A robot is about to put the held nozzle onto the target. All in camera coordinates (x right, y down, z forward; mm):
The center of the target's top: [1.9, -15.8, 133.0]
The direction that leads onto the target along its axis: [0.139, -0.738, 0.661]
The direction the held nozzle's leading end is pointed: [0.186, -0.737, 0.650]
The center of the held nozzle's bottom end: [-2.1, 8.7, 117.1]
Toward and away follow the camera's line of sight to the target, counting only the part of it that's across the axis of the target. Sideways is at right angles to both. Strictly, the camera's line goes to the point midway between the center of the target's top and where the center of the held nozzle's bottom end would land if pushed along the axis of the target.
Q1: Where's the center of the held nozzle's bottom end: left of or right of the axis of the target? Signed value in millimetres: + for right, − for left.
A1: 1
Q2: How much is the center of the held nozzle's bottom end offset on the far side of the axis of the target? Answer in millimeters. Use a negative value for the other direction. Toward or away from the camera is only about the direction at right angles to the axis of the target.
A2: 4
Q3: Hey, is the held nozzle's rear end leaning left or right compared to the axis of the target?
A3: Left
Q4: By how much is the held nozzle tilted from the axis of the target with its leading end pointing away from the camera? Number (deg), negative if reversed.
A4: -0.8
